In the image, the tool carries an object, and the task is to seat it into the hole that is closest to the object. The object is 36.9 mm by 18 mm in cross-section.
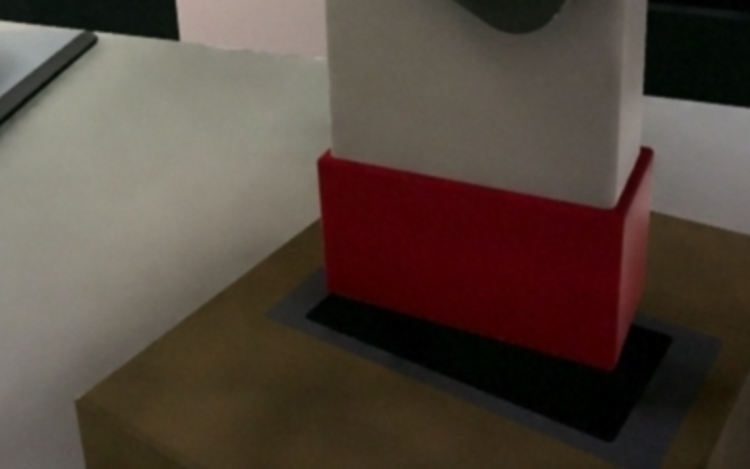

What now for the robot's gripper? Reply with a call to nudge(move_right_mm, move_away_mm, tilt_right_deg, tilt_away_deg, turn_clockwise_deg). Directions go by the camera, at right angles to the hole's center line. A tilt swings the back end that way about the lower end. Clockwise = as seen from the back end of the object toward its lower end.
nudge(0.1, -0.2, 1, 2, 7)
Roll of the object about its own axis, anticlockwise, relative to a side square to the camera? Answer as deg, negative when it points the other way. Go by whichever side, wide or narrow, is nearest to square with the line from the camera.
-18
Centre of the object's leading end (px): (480, 290)
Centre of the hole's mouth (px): (480, 326)
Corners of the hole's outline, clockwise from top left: (302, 317), (387, 244), (675, 337), (612, 444)
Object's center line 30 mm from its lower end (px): (479, 83)
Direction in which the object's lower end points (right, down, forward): [0.11, 0.92, 0.37]
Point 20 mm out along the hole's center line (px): (483, 195)
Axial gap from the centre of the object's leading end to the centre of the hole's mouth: 5.5 mm
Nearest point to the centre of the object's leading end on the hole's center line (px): (481, 291)
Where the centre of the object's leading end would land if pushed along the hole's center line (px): (479, 325)
